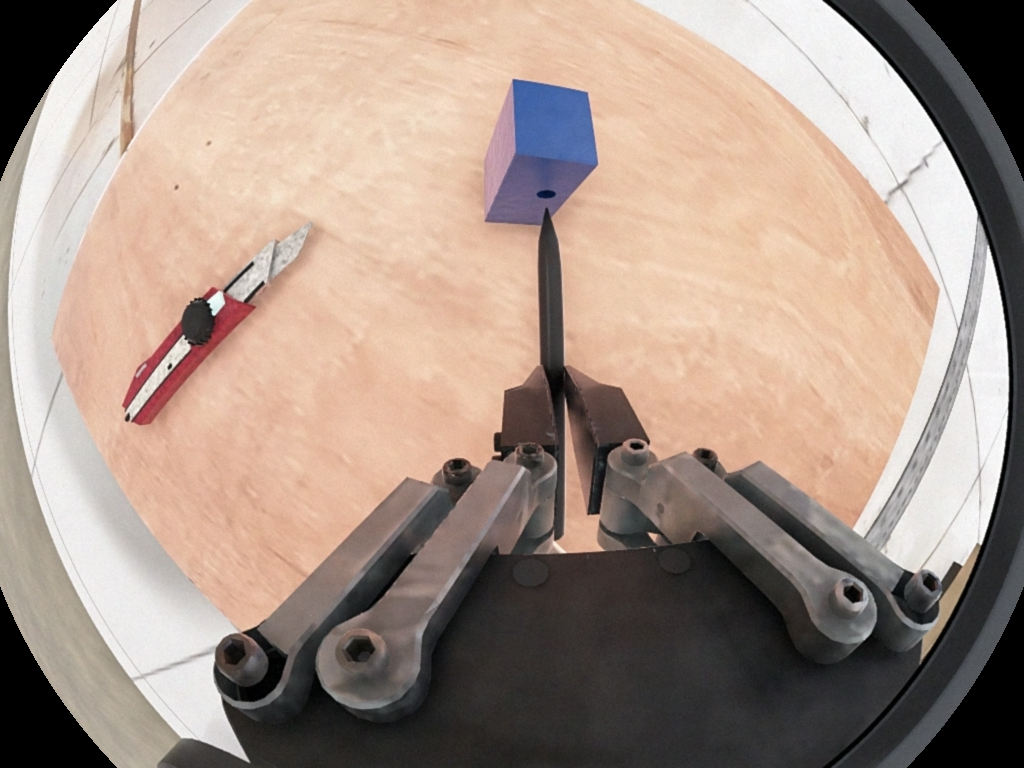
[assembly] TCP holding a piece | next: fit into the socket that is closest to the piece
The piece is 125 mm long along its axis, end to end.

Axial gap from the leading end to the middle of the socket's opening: 4.4 mm
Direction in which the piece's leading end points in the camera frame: [-0.02, -1.00, -0.03]

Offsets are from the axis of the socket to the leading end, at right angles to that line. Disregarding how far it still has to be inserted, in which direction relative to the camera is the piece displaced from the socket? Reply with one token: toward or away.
away

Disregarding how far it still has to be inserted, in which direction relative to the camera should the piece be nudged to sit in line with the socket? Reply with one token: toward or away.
toward

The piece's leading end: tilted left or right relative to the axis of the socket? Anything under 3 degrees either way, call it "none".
none

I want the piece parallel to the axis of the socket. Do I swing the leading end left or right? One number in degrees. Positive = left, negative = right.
0
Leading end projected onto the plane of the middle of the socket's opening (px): x=546, y=197
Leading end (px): x=546, y=207

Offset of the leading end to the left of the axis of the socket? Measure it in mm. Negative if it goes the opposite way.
0.2
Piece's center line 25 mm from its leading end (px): x=549, y=269
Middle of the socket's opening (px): x=546, y=194
